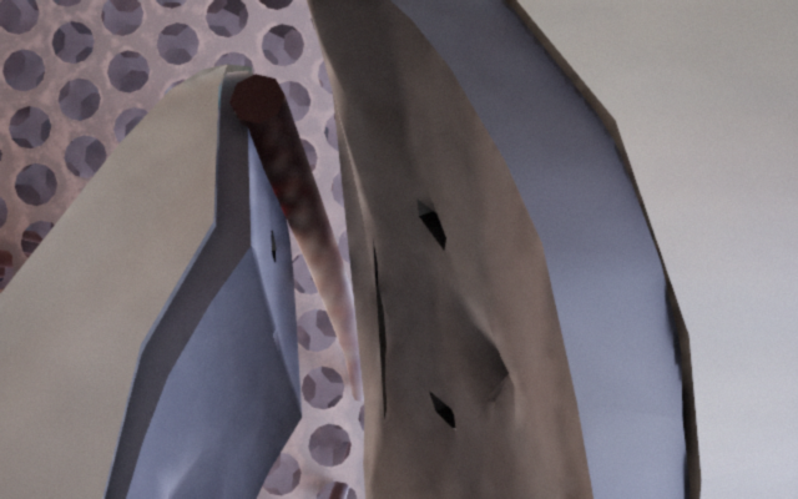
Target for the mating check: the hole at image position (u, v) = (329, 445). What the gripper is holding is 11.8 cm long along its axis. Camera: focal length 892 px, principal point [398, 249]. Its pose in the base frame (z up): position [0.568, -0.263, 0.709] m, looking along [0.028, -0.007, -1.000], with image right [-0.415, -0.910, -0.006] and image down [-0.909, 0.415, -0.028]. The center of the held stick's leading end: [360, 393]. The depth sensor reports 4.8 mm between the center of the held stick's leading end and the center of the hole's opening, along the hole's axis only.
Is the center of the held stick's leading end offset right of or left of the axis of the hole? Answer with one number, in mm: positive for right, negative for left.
6.0

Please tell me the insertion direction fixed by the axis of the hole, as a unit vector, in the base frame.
[0.00, 0.00, -1.00]

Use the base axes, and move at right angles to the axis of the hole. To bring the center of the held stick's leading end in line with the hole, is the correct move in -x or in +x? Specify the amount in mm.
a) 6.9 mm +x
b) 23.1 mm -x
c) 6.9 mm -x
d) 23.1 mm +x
c

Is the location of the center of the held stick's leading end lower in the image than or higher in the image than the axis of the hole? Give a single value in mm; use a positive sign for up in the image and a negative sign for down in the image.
10.3

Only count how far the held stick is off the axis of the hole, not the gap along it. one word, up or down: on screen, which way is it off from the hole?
up

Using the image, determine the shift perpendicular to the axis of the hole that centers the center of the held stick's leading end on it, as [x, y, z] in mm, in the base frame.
[-6.9, 9.7, 0.0]

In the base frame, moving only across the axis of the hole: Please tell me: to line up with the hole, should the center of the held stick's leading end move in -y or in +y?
+y

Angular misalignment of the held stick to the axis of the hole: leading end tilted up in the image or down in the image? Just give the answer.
down

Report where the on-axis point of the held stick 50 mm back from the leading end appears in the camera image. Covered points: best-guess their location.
[341, 338]

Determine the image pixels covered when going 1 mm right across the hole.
5.3

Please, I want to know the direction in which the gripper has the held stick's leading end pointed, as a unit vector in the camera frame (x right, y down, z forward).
[0.01, 0.30, 0.96]

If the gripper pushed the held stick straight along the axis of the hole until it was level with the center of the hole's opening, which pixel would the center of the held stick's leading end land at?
[361, 390]

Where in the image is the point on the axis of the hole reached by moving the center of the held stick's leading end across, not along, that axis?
[327, 450]
